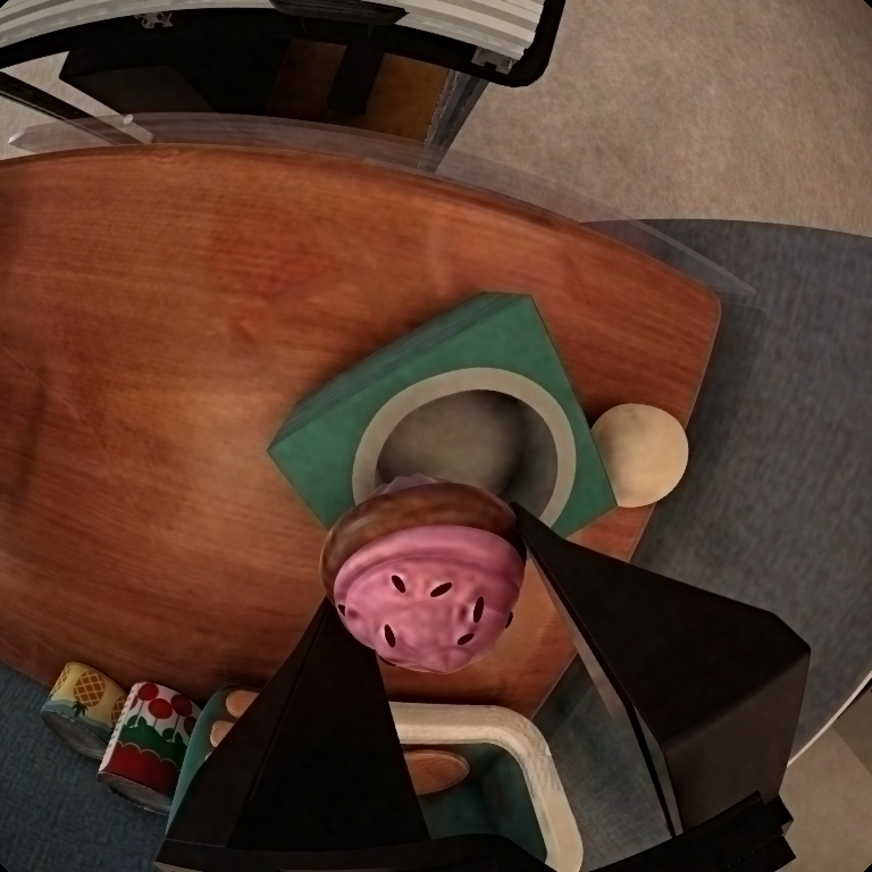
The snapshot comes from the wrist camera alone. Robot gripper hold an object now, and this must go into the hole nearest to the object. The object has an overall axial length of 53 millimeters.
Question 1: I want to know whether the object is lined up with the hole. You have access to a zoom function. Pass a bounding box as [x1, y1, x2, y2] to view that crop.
[230, 270, 670, 710]
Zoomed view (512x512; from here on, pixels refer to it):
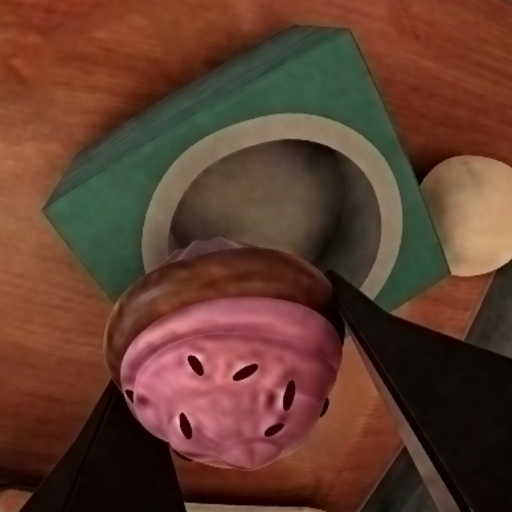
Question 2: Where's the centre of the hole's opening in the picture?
x=279, y=245
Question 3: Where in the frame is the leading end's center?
x=213, y=278
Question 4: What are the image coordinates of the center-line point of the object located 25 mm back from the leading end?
x=228, y=353
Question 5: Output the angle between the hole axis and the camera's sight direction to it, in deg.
29.3
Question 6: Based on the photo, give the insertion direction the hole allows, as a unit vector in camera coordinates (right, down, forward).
[-0.14, -0.34, 0.93]
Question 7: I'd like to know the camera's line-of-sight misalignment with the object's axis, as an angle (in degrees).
41.1
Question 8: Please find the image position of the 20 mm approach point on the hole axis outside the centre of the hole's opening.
x=298, y=284
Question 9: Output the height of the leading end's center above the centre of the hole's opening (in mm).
4.5
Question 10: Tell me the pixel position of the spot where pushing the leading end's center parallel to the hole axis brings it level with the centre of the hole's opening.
x=211, y=269
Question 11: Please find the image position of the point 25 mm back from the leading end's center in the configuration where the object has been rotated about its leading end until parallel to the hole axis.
x=224, y=337
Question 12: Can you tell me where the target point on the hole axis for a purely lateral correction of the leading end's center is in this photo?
x=283, y=253
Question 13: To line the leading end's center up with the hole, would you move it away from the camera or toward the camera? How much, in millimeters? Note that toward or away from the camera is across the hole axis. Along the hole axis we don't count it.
0.5 mm toward
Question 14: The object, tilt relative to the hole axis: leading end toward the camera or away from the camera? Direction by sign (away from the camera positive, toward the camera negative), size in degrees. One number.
-10.6
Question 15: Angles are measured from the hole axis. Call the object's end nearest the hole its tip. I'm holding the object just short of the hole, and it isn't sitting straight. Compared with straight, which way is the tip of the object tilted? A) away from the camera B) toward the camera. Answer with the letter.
B
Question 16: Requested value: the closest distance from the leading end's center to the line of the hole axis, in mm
18.7
